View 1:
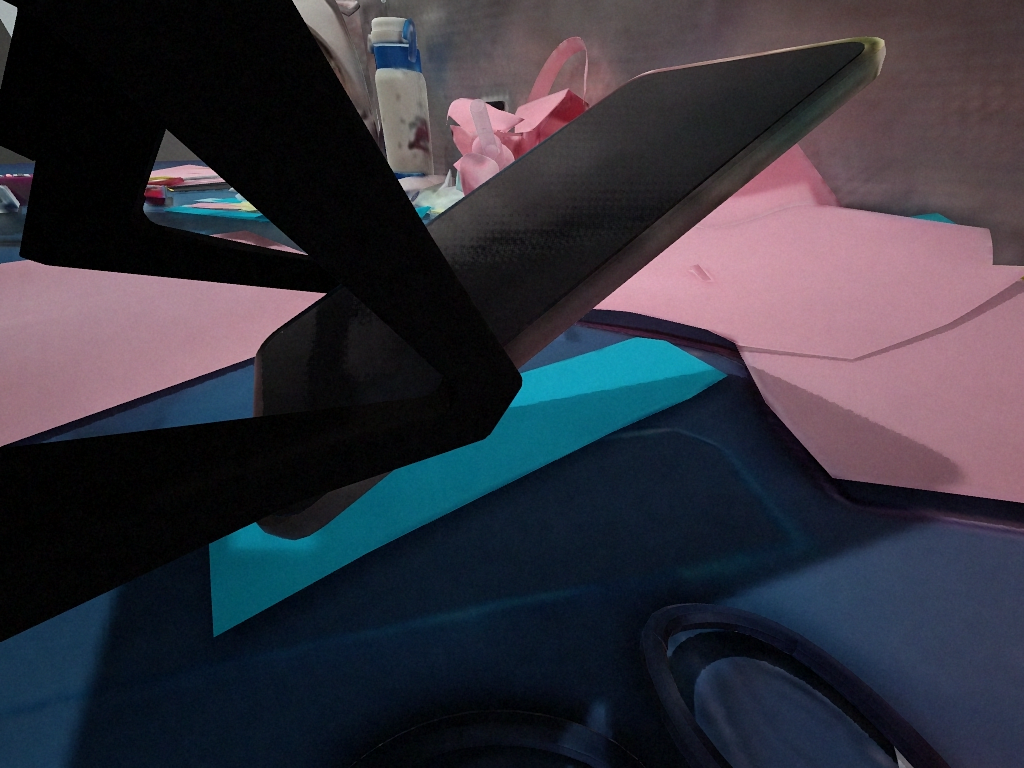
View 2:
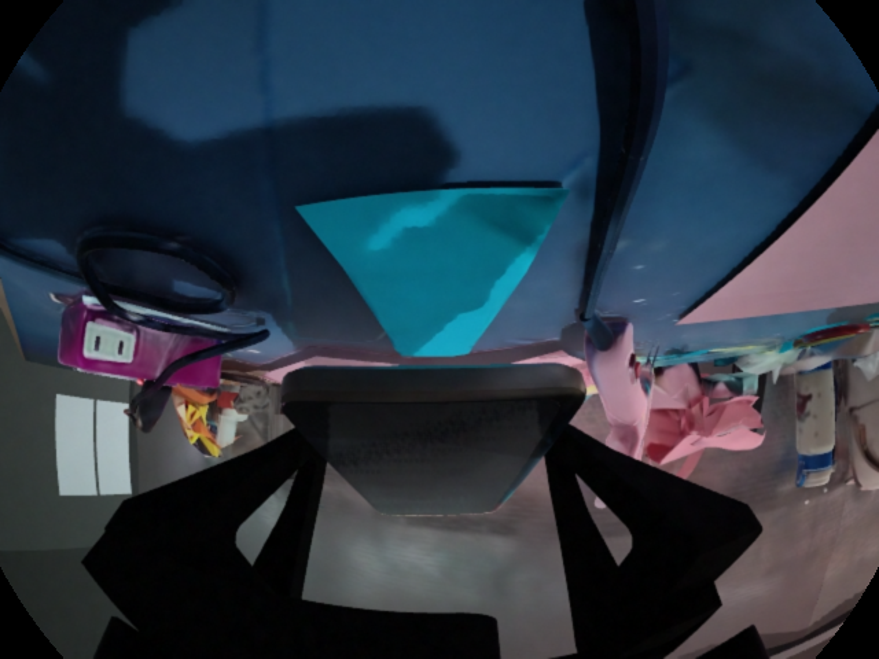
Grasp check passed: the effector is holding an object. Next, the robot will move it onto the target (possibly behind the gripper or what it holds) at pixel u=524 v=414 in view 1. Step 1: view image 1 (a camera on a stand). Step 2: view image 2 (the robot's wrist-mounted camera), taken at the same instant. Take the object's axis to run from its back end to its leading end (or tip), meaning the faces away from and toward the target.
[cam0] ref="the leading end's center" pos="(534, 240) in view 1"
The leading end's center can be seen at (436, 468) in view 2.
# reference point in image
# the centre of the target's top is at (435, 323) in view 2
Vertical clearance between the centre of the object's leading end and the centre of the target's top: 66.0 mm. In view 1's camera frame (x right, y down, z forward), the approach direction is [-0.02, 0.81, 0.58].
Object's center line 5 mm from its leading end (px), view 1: (528, 224)
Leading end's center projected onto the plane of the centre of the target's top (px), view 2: (434, 323)
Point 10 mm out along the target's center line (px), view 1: (525, 394)
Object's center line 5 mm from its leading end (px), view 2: (436, 479)
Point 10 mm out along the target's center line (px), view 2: (435, 345)
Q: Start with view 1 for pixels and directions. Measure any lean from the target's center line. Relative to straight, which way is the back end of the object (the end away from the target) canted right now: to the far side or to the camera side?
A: Camera side
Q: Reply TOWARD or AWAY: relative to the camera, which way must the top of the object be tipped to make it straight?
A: AWAY
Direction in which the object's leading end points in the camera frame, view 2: [-0.02, -0.77, 0.64]
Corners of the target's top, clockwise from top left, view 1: (213, 470), (644, 330), (734, 375), (193, 645)
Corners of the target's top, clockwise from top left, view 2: (290, 198), (574, 194), (471, 356), (399, 356)
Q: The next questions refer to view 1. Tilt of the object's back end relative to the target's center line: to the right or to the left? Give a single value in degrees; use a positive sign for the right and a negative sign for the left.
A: -22
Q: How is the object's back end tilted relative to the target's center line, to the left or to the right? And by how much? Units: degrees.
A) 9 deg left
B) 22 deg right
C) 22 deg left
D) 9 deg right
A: C
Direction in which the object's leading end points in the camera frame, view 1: [0.37, 0.60, 0.71]
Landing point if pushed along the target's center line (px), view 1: (523, 414)
